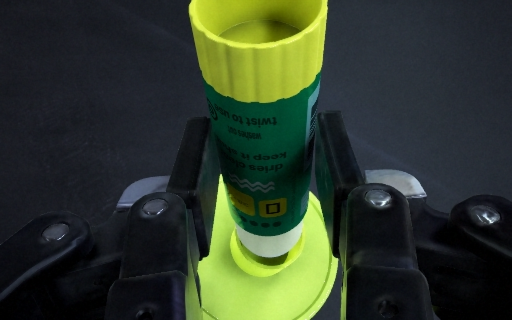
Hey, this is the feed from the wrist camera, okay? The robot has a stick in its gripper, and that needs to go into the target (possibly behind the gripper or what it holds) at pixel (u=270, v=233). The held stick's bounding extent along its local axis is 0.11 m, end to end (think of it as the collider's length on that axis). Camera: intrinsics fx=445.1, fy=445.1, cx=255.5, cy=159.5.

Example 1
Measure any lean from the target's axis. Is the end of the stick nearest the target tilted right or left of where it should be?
right

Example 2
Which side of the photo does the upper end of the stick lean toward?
The left.

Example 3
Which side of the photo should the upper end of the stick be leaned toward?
The right.

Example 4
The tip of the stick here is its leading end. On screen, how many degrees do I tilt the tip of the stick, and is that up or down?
14°, up

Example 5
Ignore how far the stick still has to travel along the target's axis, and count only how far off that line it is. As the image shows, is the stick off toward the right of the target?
No

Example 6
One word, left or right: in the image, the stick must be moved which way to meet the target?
right

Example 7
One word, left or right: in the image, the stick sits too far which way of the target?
left
